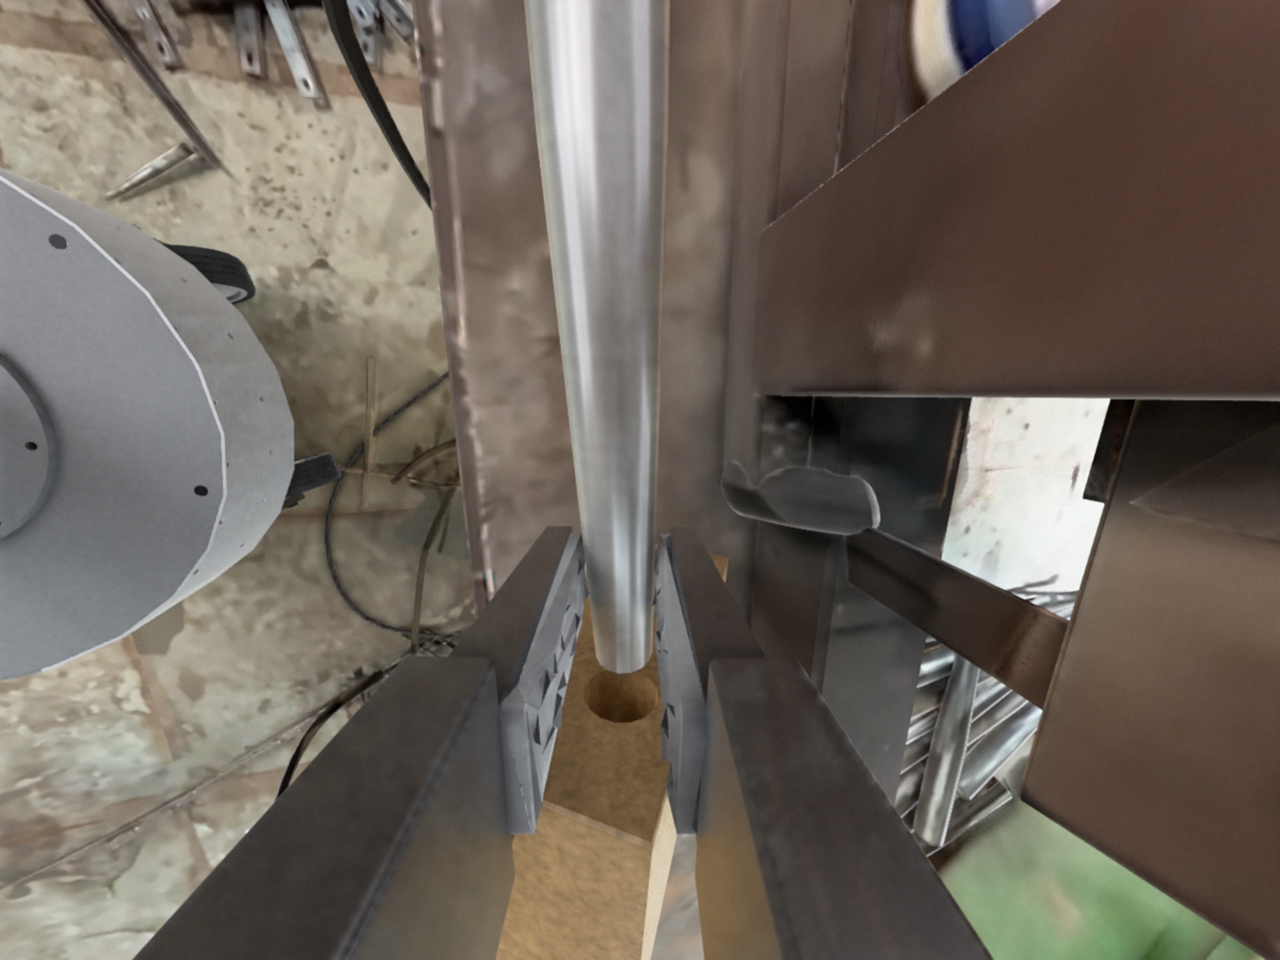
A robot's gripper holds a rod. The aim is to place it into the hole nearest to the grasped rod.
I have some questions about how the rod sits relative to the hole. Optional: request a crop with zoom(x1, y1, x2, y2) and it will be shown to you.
zoom(400, 350, 810, 760)
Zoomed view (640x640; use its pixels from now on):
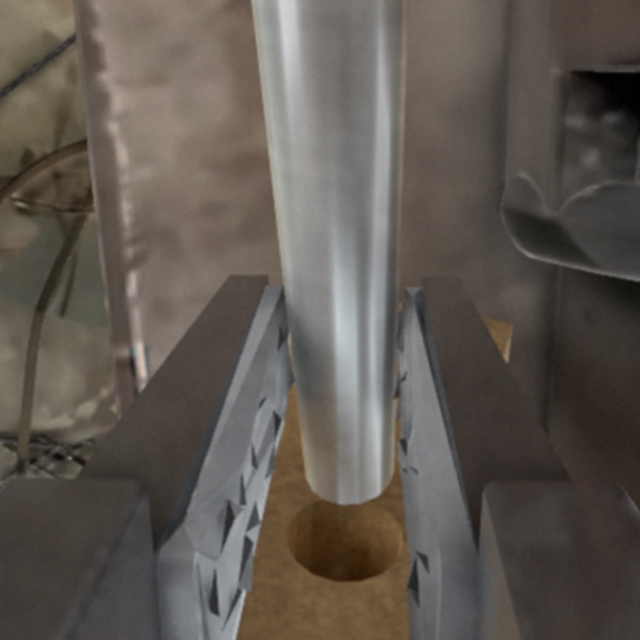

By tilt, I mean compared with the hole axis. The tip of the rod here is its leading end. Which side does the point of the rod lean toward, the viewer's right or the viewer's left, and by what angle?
The viewer's right, 5°

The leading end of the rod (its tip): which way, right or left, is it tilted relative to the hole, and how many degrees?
Right, 5°

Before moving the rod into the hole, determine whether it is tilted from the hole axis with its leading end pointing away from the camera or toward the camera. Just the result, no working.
away

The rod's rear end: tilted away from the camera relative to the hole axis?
no
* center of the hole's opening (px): (345, 535)
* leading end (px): (350, 477)
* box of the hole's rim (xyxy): [287, 496, 403, 581]
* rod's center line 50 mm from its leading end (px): (334, 89)
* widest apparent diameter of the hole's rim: 117 px
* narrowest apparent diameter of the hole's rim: 85 px
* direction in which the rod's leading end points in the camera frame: [0.02, 0.92, 0.40]

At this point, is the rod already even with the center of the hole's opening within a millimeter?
no
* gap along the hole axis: 9.1 mm
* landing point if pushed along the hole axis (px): (345, 538)
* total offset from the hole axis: 0.5 mm
